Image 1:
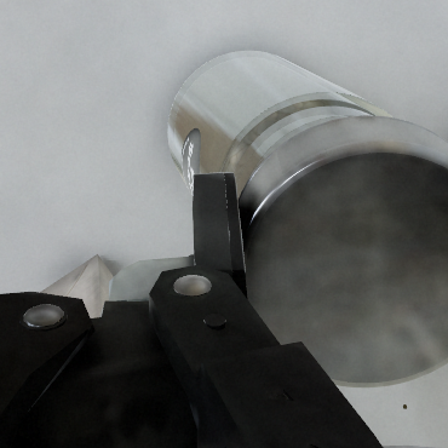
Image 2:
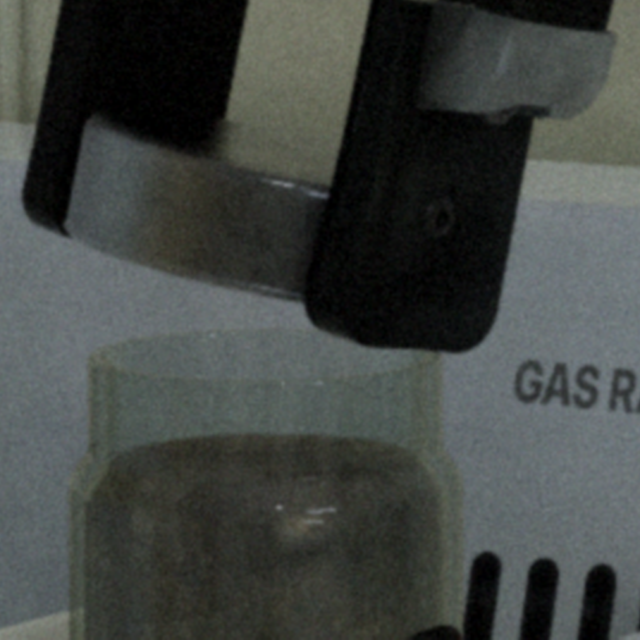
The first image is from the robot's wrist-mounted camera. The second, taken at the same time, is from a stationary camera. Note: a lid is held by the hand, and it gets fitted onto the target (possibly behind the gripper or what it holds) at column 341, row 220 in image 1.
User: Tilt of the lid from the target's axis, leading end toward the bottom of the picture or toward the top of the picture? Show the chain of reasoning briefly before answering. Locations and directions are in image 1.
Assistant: Leading end at (359, 236)
10 mm back along its center line: (370, 263)
If it were straight, that would be at (378, 254)
The difference has a component of 9.2 px toward the bottom of the picture
At about 5.91 px/mm, that's 9.2 / 5.91 = 1.6 mm
Its back end leans asin(1.6 / 10) = 9° that way, so its leading end points toward the top of the picture
Final answer: Up
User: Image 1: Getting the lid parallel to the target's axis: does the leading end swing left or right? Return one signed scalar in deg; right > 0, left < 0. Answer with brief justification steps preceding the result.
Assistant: Leading end at (359, 236)
10 mm back along its center line: (370, 263)
If it were straight, that would be at (378, 254)
The difference has a component of 7.2 px left
At about 5.94 px/mm, that's 7.2 / 5.94 = 1.2 mm
Its back end leans asin(1.2 / 10) = 7° that way, so its leading end points right
Final answer: -7
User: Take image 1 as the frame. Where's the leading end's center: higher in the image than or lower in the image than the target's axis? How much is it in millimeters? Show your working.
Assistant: Leading end at (359, 236), target at (341, 220)
Gap along the axis ≈ 9.4 mm
Pushed straight on, it lands at (343, 221)
Its miss has a component of 0.9 px toward the bottom of the picture
Scale that way ≈ 5.32 px/mm
Offset = 0.9 / 5.32 = 0.2 mm
Final answer: 0.2 mm lower
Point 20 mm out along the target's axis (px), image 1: (377, 255)
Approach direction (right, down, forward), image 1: [-0.14, -0.16, 0.98]
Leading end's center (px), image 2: (264, 268)
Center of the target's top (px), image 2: (265, 354)
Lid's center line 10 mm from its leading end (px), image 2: (282, 179)
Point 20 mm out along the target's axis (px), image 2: (264, 172)
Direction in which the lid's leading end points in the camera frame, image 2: [-0.20, 0.98, 0.08]
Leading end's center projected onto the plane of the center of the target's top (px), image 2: (264, 354)
